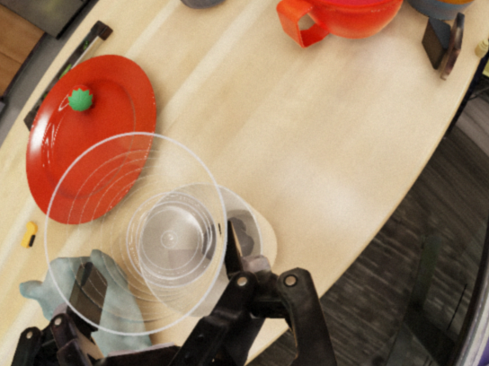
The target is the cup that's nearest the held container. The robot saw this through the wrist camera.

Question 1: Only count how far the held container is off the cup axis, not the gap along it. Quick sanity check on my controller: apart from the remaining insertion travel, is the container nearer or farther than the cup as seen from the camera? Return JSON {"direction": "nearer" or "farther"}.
{"direction": "farther"}
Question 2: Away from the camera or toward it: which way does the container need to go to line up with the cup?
toward
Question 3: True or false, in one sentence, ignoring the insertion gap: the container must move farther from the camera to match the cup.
False, it must not move farther from the camera.
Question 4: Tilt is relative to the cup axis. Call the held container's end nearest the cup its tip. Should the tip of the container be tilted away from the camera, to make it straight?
No
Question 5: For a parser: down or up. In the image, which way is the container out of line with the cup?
up
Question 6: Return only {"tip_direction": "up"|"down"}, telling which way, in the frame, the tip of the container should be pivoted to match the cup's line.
{"tip_direction": "up"}
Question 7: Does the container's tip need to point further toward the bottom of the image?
No
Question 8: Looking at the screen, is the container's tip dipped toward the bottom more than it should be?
Yes
